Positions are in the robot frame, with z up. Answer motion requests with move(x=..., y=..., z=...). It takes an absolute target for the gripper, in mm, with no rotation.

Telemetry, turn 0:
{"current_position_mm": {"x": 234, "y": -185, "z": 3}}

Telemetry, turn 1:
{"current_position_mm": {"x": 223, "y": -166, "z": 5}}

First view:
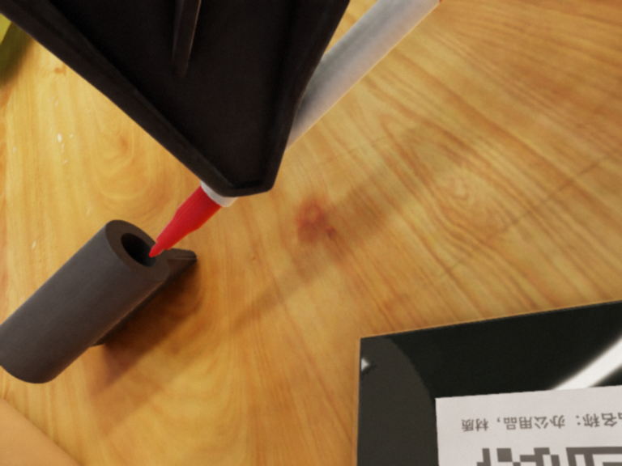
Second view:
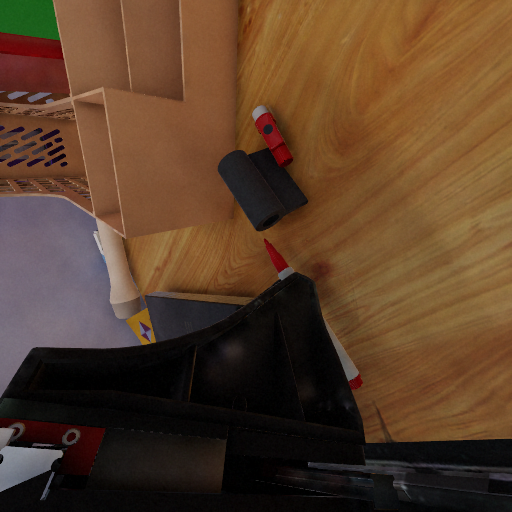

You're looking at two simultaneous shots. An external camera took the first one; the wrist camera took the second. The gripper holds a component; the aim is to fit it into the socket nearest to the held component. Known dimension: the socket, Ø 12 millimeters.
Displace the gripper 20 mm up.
move(x=223, y=-166, z=25)
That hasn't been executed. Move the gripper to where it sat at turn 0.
move(x=234, y=-185, z=3)
